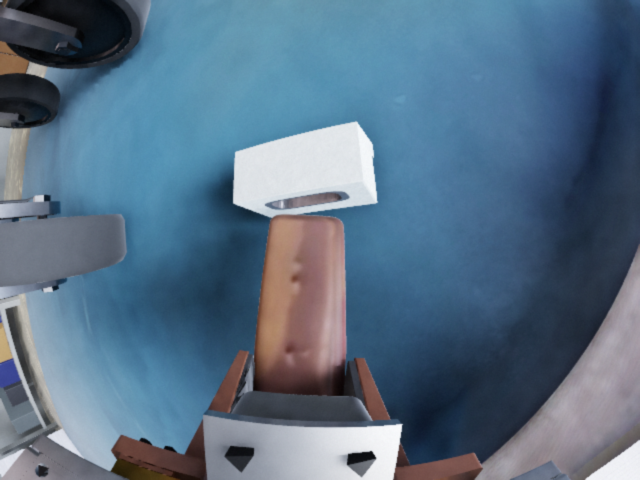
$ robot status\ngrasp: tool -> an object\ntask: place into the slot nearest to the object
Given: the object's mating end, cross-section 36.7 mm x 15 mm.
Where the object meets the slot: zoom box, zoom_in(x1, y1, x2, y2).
zoom_in(240, 130, 530, 420)
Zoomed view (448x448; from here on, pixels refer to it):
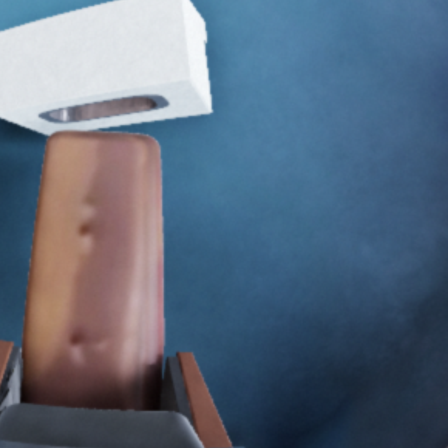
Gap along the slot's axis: 11.5 mm
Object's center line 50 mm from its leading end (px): (94, 297)
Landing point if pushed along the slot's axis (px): (102, 100)
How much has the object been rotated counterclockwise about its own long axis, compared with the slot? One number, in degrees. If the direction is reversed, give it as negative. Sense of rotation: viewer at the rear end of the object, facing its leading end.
-23
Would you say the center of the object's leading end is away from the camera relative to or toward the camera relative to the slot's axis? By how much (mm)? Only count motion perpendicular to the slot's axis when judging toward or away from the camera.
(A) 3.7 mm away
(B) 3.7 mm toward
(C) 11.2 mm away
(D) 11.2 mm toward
D
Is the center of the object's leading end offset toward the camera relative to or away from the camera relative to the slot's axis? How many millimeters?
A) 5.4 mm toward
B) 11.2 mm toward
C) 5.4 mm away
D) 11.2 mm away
B
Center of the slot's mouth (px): (102, 110)
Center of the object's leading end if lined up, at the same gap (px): (103, 142)
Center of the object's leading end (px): (104, 135)
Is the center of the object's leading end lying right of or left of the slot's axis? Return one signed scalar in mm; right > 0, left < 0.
0.1
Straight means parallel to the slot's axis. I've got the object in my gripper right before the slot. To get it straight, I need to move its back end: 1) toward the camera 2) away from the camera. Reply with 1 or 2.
2
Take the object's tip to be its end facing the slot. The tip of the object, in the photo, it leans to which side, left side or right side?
right
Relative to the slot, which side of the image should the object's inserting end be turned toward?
Left
